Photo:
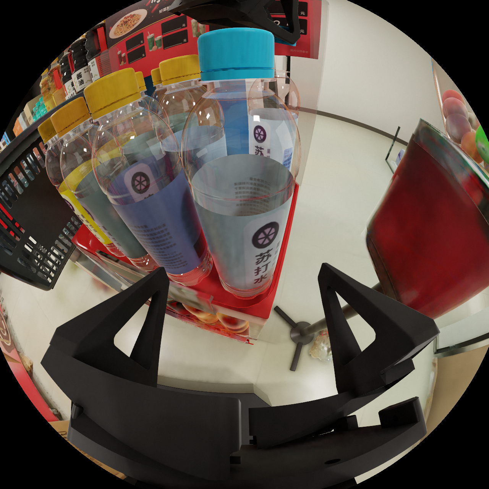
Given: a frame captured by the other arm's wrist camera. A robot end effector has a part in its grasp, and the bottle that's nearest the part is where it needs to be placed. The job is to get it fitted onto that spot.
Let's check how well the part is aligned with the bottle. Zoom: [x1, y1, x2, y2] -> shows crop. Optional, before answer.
[240, 20, 340, 120]
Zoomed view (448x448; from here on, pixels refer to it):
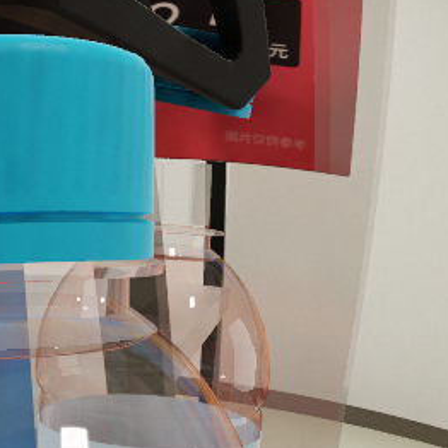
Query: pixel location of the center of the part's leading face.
(185, 103)
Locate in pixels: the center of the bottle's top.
(159, 160)
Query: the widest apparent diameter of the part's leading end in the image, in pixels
131 px
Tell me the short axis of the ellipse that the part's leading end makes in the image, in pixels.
5 px
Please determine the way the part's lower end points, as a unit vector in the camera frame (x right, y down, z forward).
[-0.09, 0.38, 0.92]
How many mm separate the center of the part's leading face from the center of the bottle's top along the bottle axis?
16.4 mm
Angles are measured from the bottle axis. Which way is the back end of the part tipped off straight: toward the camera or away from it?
The back end is tipped toward the camera.
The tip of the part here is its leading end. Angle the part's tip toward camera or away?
toward
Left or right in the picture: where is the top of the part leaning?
Right
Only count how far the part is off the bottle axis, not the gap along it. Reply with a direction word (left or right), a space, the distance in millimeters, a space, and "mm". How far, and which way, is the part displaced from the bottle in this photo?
right 5.6 mm
